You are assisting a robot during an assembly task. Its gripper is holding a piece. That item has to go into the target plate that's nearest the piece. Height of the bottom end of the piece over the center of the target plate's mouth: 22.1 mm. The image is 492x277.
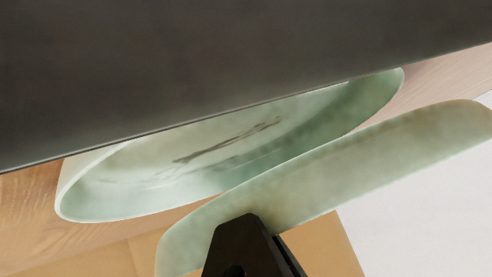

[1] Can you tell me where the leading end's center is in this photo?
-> x=307, y=175
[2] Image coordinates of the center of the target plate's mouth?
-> x=240, y=159
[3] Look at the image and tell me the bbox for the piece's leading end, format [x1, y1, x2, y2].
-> [164, 97, 458, 234]
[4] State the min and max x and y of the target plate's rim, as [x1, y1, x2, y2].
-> [61, 64, 400, 221]
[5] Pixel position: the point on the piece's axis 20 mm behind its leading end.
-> x=324, y=209
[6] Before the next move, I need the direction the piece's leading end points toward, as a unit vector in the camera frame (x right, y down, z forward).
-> [-0.39, -0.88, 0.26]
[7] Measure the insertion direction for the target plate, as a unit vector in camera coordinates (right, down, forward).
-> [-0.37, -0.89, 0.26]
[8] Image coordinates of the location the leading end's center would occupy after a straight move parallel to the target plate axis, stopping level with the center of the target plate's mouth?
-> x=291, y=139
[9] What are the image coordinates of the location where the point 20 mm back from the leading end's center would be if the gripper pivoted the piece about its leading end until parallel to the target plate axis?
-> x=323, y=210
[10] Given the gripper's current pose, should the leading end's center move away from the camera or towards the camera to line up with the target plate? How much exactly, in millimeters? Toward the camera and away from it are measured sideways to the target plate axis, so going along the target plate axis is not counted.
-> Can't tell exactly from this view: probably between 10.0 mm towards and 0.0 mm. A closer look or another angle would help.
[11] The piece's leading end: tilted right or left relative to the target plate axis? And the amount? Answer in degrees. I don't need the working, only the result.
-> left, 1°
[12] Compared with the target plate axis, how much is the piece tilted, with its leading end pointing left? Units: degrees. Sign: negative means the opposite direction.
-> +1
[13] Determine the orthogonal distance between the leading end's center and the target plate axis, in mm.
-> 31.2 mm
